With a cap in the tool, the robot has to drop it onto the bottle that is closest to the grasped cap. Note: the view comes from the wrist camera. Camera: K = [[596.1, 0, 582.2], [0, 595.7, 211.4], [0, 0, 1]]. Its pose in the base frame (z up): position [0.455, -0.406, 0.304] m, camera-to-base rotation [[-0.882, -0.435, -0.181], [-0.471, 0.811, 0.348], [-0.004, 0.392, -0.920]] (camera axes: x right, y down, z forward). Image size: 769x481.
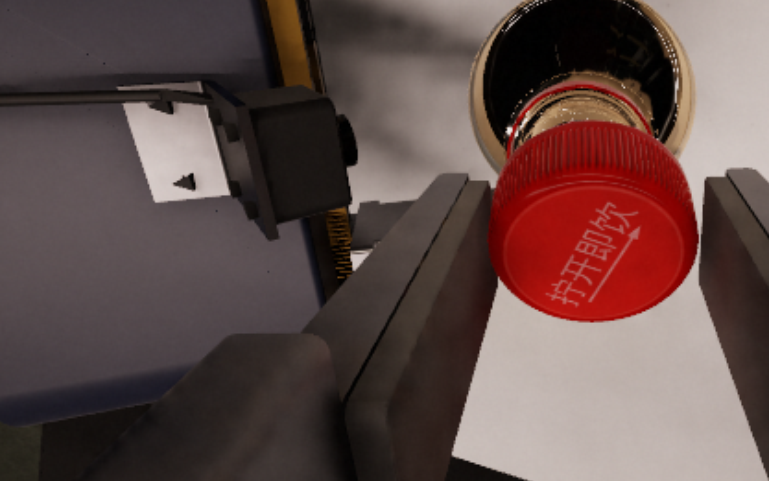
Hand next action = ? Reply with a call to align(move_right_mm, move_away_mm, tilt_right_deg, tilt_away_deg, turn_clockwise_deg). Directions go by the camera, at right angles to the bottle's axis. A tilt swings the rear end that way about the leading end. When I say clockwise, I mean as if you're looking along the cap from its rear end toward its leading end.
align(-1.9, 2.6, 0, -16, 0)
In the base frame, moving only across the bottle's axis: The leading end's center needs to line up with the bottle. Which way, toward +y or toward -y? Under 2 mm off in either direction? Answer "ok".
+y
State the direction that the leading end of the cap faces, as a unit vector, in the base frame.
[0.13, -0.23, -0.96]
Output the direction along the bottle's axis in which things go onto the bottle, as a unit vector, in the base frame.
[0.00, 0.00, -1.00]
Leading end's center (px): (591, 202)
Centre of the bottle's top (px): (580, 178)
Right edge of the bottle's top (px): (649, 178)
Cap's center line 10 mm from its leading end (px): (593, 246)
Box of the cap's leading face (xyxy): [495, 118, 688, 272]
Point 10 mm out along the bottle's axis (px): (580, 198)
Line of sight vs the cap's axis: 38°
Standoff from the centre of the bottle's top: 18.2 mm
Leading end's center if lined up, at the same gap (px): (579, 218)
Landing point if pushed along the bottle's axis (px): (590, 165)
